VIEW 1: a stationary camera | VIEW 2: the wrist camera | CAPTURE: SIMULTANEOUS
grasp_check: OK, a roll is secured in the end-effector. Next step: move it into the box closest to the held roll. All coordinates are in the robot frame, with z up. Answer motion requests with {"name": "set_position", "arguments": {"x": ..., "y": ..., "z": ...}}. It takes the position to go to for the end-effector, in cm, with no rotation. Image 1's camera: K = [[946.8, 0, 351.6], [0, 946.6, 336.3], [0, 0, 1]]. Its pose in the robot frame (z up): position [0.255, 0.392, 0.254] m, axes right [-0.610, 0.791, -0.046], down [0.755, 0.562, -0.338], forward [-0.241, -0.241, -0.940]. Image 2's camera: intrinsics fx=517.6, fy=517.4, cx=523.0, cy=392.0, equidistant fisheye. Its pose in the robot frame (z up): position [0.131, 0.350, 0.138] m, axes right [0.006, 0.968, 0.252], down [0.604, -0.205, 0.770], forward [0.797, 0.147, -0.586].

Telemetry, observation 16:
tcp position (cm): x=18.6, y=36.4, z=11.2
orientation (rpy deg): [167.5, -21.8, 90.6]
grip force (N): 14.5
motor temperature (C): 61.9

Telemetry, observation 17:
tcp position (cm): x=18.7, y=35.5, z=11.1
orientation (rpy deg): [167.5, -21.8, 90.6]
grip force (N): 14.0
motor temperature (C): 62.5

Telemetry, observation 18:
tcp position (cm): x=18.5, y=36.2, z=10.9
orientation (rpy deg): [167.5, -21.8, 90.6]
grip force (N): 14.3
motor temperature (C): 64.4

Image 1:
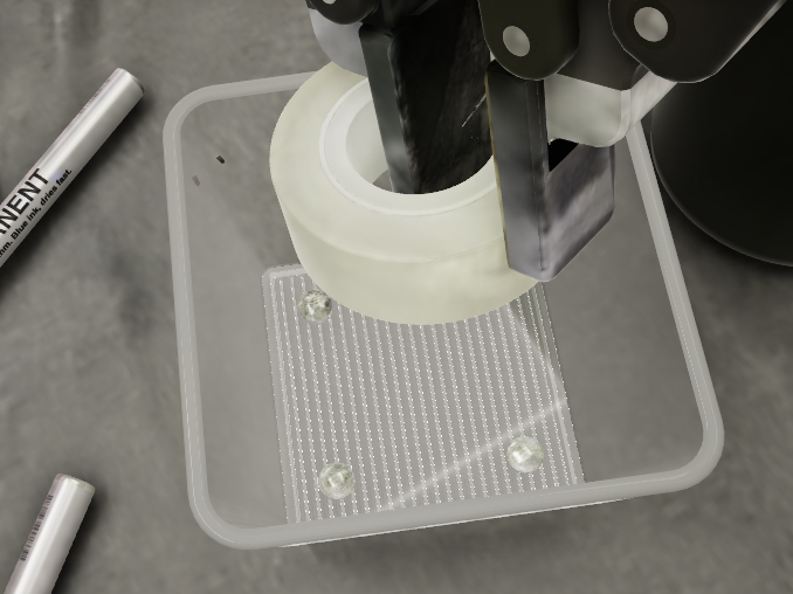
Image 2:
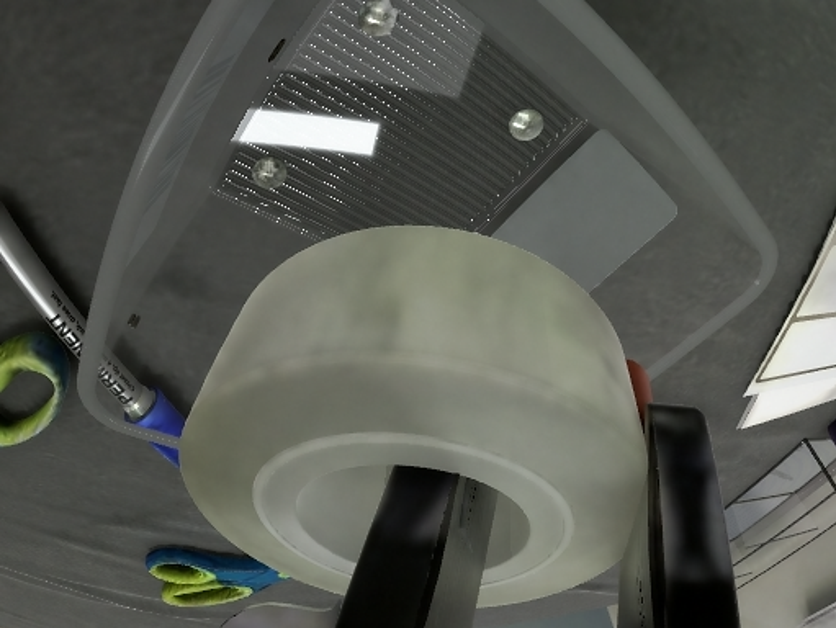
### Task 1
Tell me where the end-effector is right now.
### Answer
x=18.5, y=36.2, z=10.9

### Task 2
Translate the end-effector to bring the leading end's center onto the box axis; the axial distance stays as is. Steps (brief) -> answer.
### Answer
Now at x=18.5, y=36.2, z=10.9
Move by x=0.5, y=0.1, z=0.0
x: 18.5 + 0.5 = 19.0
y: 36.2 + 0.1 = 36.3
z: 10.9 + 0.0 = 10.9
Answer: {"name": "set_position", "arguments": {"x": 19.0, "y": 36.3, "z": 10.9}}

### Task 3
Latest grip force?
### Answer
14.3 N

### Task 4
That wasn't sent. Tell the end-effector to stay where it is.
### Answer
{"name": "set_position", "arguments": {"x": 18.5, "y": 36.2, "z": 10.9}}
